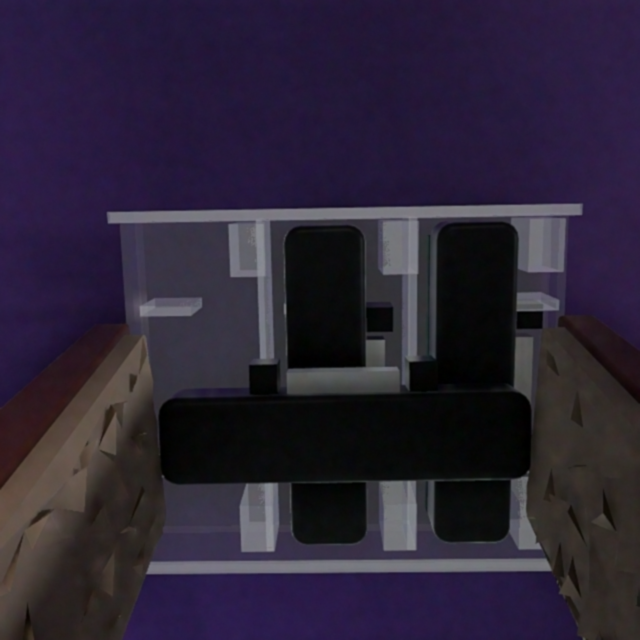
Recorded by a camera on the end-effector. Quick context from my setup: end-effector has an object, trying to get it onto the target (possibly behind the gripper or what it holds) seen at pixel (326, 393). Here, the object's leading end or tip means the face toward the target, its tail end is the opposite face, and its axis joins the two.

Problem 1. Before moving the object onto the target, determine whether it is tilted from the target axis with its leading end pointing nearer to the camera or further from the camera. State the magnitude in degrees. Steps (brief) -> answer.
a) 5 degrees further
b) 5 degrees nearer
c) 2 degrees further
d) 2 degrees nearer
If it were straight, the object would be seen about 17° from end-on
It's seen about 12° from end-on
Its tail end leans 17 - 12 = 5° nearer to the camera, so its leading end points further from the camera
Answer: a
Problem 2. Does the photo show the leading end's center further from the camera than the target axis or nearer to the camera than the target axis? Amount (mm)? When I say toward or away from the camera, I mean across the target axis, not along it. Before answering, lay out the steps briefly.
Leading end at [343, 411], target at [326, 393]
Gap along the axis ≈ 2.5 mm
Pushed straight on, it lands at [342, 404]
Its miss has a component of 11.4 px further from the camera
Scale that way ≈ 8.13 px/mm
Offset = 11.4 / 8.13 = 1.4 mm
Answer: 1.4 mm further
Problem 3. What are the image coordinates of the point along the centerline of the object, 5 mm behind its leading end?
[343, 420]
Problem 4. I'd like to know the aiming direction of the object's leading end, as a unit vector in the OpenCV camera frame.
[0.02, -0.08, 1.00]
